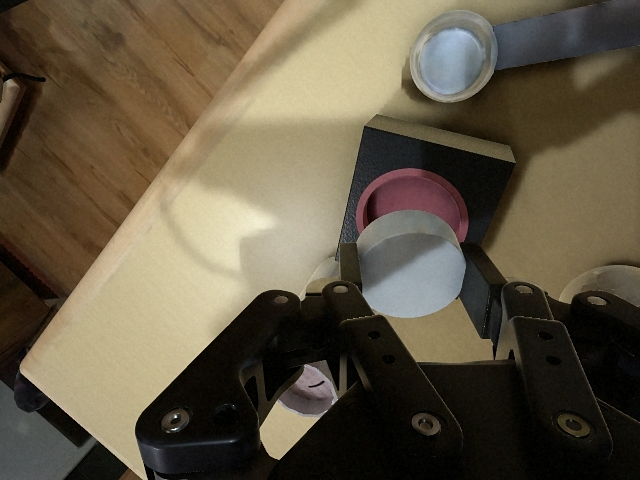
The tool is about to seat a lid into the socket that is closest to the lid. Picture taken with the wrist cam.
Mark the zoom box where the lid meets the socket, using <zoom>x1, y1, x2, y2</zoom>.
<zoom>270, 130, 520, 380</zoom>
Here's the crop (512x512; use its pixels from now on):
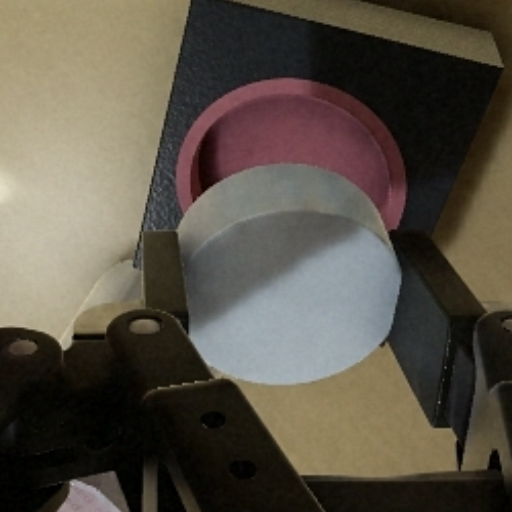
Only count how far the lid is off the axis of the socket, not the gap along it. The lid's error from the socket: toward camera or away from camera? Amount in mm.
Toward camera, 3.6 mm.
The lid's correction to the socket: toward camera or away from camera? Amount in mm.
Away from camera, 3.6 mm.
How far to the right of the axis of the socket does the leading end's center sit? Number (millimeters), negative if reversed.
+2.1
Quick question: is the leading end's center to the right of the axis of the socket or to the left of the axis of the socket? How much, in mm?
2.1 mm right
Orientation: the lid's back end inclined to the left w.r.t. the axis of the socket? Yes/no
no
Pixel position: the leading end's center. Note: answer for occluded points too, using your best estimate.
(276, 254)
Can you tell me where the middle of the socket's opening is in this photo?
(286, 188)
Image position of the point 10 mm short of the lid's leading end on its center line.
(283, 283)
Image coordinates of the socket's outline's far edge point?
(262, 269)
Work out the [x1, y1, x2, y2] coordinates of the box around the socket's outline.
[190, 93, 390, 273]
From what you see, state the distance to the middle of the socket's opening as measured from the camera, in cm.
21.5 cm
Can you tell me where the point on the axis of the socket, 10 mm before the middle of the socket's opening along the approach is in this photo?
(281, 204)
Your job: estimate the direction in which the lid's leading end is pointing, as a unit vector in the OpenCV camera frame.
[0.05, -0.56, 0.83]
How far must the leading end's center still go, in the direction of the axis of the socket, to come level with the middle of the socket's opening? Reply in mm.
40.9 mm
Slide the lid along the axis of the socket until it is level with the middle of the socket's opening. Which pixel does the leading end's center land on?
(298, 177)
